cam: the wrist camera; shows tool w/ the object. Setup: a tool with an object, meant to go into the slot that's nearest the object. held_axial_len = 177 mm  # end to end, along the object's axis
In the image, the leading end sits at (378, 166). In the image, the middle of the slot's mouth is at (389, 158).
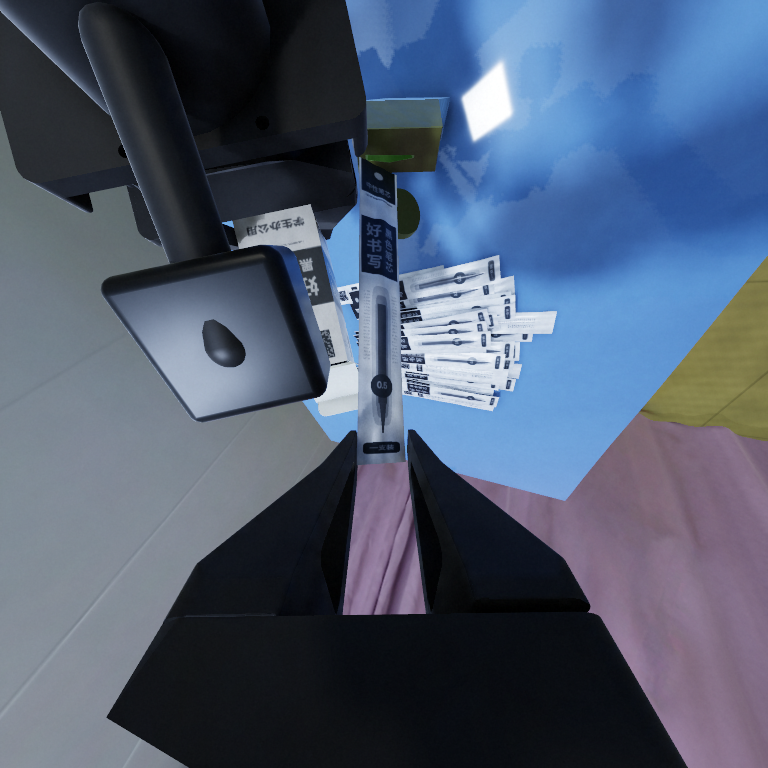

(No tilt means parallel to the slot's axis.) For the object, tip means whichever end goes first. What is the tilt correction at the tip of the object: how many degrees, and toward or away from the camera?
6° away from the camera
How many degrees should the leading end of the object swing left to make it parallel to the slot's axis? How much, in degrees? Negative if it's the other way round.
1
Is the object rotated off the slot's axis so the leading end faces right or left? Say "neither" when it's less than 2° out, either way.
neither
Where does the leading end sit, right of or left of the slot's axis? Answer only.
left
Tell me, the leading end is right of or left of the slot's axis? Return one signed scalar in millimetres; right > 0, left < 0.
-7.3
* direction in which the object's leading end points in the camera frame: [-0.01, -0.98, 0.21]
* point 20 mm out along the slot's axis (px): (390, 180)
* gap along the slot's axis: 6.9 mm
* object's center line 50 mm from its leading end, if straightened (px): (379, 227)
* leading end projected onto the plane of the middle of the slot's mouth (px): (378, 159)
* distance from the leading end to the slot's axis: 7.3 mm
